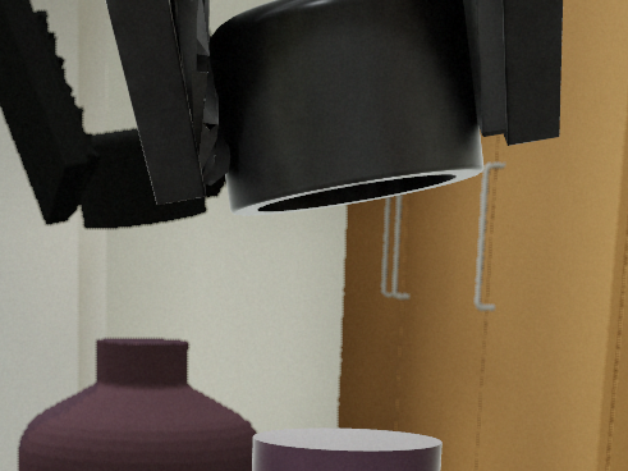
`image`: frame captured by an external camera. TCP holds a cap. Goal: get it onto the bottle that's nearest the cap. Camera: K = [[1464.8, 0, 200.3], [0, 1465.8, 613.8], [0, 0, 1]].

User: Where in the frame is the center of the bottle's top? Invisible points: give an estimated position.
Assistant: (347, 438)
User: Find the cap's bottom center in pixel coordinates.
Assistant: (356, 193)
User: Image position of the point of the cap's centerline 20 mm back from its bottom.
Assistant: (335, 38)
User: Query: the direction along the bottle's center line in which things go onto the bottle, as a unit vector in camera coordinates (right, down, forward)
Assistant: [-0.02, 0.97, 0.24]
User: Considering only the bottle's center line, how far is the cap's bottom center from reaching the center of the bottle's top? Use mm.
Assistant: 32.7 mm
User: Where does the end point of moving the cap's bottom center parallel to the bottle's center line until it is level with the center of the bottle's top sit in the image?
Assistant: (345, 437)
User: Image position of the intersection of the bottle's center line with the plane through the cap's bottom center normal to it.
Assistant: (357, 193)
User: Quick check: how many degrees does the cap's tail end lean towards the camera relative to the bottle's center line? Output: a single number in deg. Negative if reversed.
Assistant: -2
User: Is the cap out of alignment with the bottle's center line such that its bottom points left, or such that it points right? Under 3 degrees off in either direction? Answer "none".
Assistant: right
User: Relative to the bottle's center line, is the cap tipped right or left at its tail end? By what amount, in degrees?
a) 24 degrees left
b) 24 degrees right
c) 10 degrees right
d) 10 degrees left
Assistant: d
